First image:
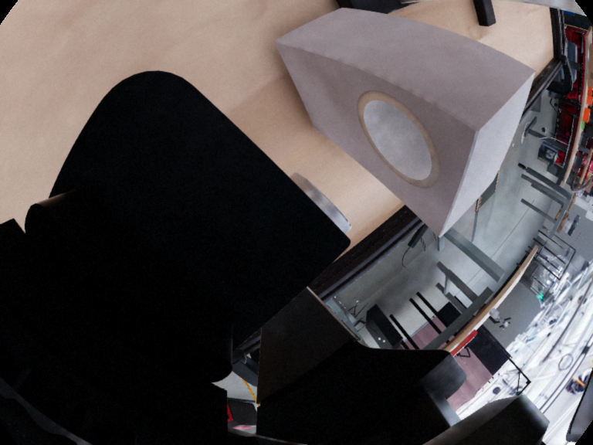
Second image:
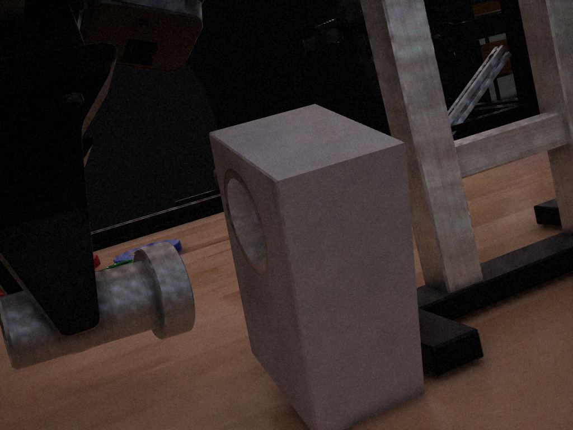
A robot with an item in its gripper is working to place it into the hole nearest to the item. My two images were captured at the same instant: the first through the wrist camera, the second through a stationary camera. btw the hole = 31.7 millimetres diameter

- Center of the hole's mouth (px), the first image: (395, 141)
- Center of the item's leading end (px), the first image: (322, 200)
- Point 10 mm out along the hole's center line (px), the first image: (374, 157)
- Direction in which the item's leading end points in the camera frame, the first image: [0.70, -0.71, -0.03]
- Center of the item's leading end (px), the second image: (178, 286)
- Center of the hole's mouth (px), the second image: (244, 222)
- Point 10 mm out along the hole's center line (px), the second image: (218, 230)
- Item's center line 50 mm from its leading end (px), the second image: (18, 330)
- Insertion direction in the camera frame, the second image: [0.90, -0.29, 0.32]
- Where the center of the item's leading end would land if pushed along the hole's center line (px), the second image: (263, 257)
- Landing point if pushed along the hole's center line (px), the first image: (381, 154)
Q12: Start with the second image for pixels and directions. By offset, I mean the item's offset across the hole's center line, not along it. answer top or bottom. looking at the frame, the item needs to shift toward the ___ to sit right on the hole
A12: top
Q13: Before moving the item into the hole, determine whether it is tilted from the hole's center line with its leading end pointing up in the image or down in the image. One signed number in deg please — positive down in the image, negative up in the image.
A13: 3
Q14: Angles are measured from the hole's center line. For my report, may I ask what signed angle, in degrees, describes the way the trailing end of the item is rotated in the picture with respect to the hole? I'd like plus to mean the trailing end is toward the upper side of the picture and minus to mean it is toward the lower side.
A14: +3°
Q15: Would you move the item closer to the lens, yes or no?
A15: No
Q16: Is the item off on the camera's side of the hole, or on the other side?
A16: the camera's side
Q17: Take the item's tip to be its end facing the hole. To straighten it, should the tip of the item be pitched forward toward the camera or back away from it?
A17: The tip should be pitched forward toward the camera.
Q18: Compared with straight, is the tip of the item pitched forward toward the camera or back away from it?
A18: The tip is pitched back away from the camera.
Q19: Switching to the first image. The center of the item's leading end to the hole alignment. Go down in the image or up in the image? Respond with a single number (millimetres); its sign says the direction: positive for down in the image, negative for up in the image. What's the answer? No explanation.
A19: -0.5
